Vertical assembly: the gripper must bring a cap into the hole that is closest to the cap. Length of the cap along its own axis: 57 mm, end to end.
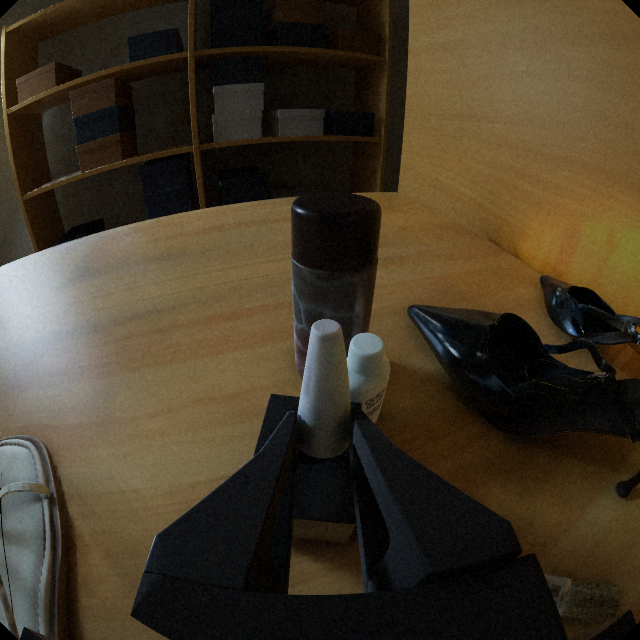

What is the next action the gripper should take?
Swing the cap's upper end 4° toward the camera, pivoting on its bottom. Move the cap 5.2 mm left and 3.0 mm away from the camera. Then guide it straight in.
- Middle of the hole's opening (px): [310, 442]
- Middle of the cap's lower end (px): [322, 437]
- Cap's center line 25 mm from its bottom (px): [324, 398]
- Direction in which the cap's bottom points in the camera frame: [-0.01, 0.83, 0.55]
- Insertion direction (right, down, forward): [-0.02, 0.79, 0.61]
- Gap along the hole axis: 9.8 mm
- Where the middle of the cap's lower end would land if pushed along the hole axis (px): [322, 448]
